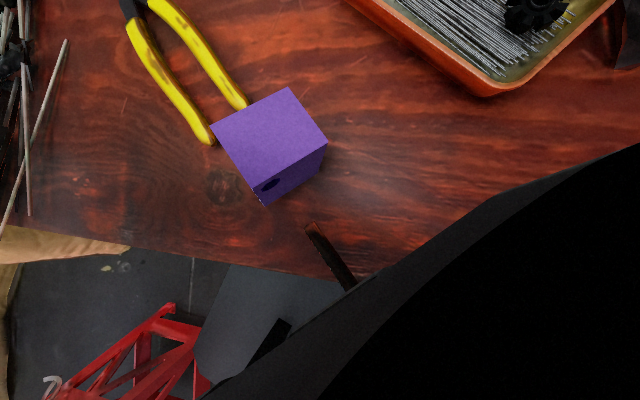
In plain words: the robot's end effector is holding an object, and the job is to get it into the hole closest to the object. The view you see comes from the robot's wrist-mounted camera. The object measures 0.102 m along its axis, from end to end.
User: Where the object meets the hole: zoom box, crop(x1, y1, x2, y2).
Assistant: crop(230, 170, 350, 290)
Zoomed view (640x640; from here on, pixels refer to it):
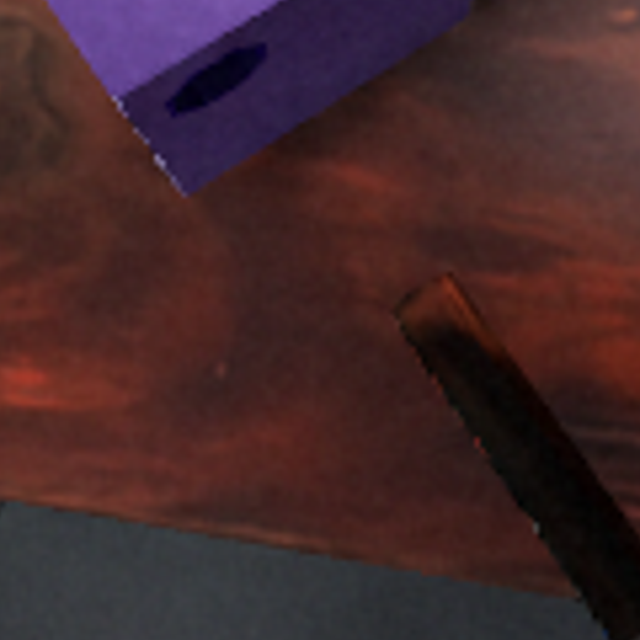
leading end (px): (421, 295)
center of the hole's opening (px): (218, 80)
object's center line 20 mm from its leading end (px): (539, 465)
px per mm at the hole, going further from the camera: 3.1
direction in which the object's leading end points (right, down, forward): [-0.57, -0.75, 0.34]
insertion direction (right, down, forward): [-0.58, -0.81, 0.10]
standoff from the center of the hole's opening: 27.7 mm
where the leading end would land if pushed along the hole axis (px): (266, 73)
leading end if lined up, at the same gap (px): (383, 319)
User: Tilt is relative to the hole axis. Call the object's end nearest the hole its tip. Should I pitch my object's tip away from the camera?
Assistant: No.
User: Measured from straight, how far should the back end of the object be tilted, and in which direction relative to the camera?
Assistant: 14°, away from the camera
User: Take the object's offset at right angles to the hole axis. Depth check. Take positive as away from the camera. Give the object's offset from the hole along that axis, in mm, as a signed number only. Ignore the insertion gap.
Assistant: +7.2
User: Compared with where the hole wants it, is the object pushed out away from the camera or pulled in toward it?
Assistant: Pushed out
